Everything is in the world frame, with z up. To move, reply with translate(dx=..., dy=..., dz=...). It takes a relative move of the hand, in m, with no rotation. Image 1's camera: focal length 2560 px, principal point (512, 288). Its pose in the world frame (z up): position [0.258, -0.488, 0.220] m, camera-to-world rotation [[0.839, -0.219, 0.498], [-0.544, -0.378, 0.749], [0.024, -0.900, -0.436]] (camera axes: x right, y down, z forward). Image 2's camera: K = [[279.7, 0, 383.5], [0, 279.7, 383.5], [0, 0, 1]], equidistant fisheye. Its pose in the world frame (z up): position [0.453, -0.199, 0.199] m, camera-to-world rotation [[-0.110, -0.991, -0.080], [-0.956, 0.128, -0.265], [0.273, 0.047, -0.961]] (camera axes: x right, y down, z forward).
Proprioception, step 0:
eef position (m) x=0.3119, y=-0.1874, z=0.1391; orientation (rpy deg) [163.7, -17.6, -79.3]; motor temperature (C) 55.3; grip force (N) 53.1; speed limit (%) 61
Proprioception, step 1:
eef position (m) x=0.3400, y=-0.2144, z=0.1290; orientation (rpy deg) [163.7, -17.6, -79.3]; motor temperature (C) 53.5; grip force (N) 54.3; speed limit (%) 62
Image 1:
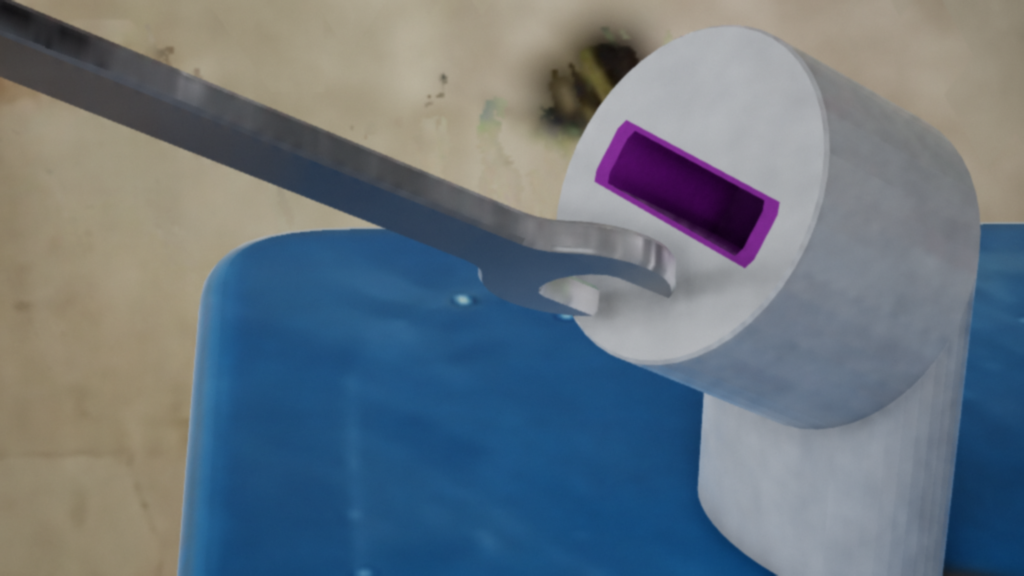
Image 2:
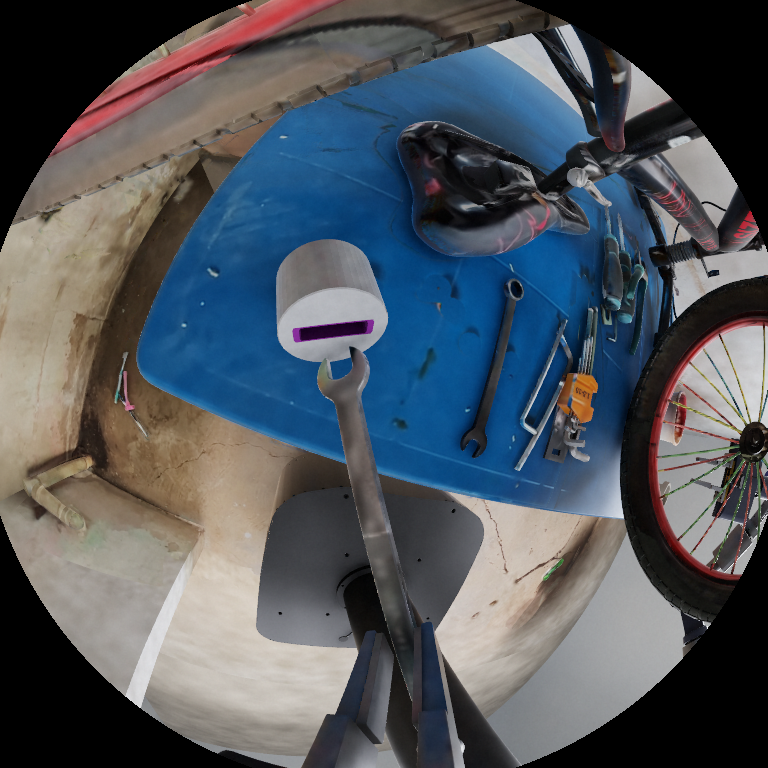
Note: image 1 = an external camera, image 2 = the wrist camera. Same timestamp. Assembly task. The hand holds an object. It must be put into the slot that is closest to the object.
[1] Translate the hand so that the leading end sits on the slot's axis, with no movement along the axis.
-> translate(dx=0.0087, dy=0.0028, dz=0.0139)
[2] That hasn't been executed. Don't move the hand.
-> translate(dx=0.0000, dy=0.0000, dz=0.0000)
